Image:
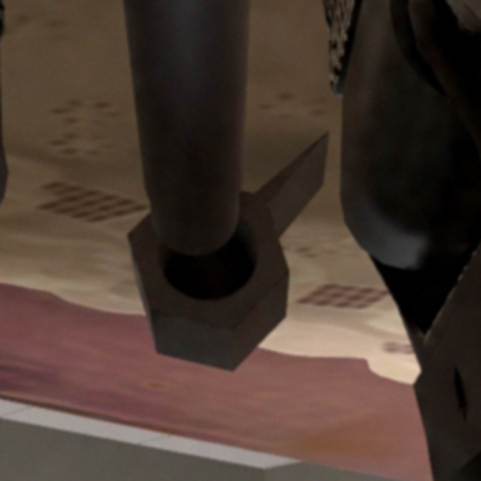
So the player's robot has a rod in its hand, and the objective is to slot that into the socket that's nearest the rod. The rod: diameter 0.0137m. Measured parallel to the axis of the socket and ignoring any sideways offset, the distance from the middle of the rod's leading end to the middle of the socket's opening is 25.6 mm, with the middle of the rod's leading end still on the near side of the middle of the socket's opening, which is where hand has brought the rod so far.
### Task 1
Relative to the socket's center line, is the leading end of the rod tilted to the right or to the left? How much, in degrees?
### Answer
Left, 1°
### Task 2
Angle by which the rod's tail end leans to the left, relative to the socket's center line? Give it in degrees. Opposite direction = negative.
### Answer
-1
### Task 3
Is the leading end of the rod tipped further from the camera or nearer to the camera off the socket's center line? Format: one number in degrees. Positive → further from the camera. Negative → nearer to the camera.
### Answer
+1
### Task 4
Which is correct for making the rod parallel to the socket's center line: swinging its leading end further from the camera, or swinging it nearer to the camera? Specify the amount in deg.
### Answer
Nearer, 1°
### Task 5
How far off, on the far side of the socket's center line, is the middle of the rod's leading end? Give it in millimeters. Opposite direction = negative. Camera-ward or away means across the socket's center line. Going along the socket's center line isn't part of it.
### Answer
-2.5
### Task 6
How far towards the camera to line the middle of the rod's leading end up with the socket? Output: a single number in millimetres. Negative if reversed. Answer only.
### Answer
-2.5
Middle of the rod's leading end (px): (194, 214)
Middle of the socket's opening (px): (207, 251)
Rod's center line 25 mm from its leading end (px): (192, 156)
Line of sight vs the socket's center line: 18°
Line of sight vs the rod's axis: 18°
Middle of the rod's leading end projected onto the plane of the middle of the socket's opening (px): (198, 267)
